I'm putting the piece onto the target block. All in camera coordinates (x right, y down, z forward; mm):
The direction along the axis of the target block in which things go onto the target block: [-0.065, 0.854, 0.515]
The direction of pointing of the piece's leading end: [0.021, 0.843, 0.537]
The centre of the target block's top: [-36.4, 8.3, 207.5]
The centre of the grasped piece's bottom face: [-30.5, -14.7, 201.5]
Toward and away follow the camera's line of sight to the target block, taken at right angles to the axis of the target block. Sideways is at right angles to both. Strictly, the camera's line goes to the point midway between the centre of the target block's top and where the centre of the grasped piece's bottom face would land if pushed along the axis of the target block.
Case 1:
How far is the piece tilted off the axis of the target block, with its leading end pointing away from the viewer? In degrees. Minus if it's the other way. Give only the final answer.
0.7
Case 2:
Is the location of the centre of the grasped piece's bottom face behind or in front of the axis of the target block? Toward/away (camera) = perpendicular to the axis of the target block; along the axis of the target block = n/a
Behind
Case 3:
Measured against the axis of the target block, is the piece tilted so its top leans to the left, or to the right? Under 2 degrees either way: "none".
Left
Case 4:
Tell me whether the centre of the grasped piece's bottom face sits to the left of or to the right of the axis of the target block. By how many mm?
Right, 5.4 mm
